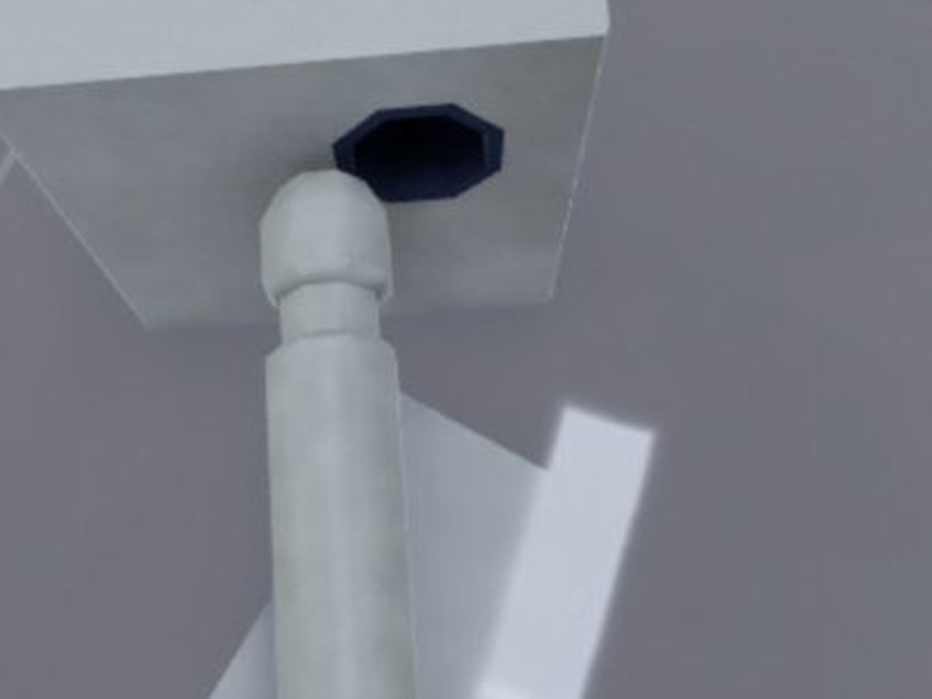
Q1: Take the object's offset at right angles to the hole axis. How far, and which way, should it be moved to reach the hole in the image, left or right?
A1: 9.6 mm right
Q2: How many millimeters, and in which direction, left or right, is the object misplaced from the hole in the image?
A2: 9.6 mm, left
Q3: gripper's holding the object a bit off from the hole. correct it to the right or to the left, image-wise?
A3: to the right
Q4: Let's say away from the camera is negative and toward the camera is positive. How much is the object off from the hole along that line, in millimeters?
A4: +3.2 mm
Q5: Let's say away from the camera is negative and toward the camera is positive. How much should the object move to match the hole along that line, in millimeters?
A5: -3.2 mm
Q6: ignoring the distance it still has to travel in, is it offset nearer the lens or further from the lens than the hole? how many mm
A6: nearer the lens, 3.2 mm
